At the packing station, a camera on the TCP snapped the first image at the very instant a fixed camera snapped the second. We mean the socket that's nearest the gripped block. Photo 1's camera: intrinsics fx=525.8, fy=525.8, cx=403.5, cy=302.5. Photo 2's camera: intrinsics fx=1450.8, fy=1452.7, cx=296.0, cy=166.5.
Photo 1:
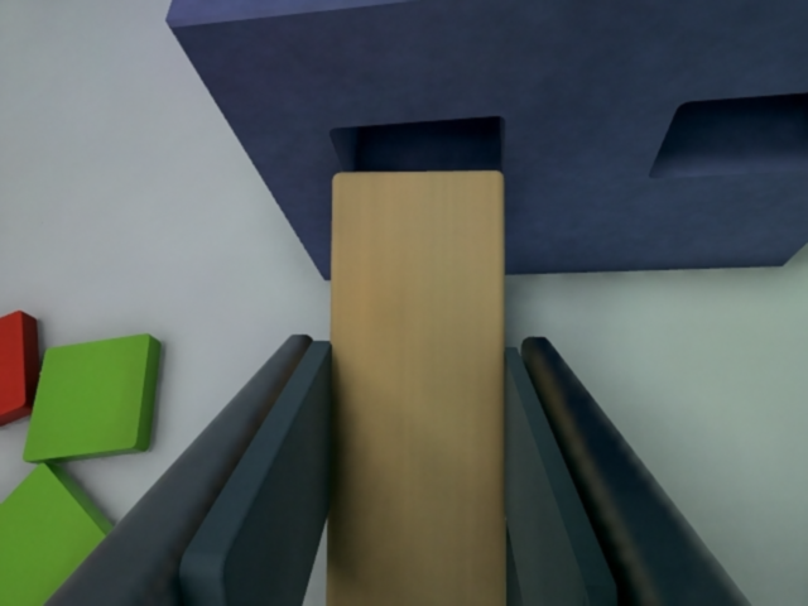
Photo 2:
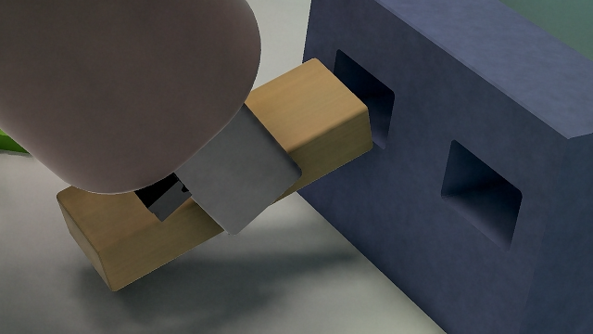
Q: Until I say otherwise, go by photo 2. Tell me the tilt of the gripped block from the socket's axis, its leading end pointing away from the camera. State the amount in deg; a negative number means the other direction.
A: -13

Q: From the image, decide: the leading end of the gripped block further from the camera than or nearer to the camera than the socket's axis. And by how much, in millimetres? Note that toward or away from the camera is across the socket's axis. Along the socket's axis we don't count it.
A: 0 mm

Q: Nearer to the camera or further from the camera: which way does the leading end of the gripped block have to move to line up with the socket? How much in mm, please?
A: 0 mm
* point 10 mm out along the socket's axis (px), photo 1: [418, 212]
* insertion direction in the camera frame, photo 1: [0.04, -0.91, 0.42]

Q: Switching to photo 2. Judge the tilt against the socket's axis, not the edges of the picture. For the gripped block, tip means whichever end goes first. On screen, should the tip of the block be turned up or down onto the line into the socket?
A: down
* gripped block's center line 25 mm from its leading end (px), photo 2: [261, 147]
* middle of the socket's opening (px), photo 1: [420, 159]
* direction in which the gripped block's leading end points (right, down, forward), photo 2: [0.84, -0.46, 0.28]
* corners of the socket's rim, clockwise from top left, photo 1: [326, 128], [505, 115], [502, 187], [352, 195]
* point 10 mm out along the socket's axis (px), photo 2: [328, 104]

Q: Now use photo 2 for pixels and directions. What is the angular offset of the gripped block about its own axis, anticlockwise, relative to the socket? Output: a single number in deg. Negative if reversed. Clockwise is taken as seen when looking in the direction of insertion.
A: -5

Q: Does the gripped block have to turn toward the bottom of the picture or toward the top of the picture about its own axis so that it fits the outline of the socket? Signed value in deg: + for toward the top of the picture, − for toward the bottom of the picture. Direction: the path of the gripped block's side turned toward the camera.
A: 5
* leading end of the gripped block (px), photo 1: [418, 184]
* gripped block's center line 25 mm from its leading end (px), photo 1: [418, 345]
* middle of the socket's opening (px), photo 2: [360, 98]

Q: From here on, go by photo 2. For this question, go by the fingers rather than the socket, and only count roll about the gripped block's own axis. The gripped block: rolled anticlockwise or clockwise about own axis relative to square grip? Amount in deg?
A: 0°
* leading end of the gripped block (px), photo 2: [345, 101]
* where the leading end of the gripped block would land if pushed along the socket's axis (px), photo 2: [360, 98]
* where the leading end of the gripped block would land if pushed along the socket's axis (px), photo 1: [419, 160]
